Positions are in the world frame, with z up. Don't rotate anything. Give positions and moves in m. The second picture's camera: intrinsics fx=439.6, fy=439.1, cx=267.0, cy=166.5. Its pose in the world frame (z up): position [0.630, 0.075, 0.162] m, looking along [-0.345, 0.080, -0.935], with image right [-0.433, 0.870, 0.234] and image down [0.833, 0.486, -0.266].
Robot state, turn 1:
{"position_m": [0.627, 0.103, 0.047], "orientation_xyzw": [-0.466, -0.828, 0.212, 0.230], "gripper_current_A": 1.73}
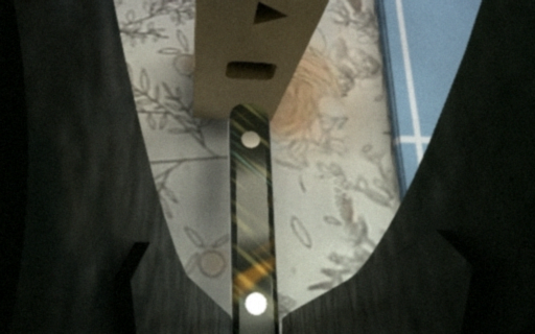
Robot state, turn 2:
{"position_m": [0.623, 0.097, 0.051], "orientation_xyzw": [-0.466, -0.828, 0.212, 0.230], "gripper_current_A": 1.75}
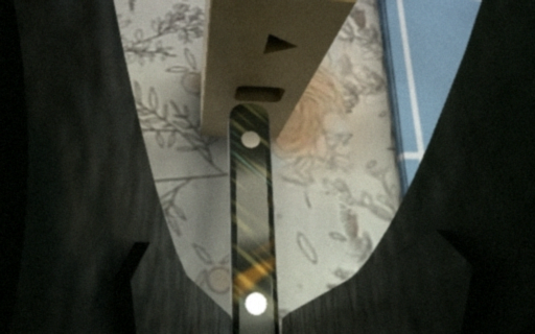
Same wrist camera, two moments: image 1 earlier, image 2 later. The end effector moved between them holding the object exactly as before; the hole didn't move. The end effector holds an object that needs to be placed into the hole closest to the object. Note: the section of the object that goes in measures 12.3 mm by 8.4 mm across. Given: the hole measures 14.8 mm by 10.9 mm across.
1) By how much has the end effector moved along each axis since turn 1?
[-0.004, -0.006, 0.004]

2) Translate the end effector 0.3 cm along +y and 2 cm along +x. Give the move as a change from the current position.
[0.020, 0.003, 0.000]

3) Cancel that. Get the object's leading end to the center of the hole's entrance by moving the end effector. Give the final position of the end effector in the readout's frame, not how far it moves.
[0.619, 0.098, 0.054]

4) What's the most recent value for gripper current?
1.75 A
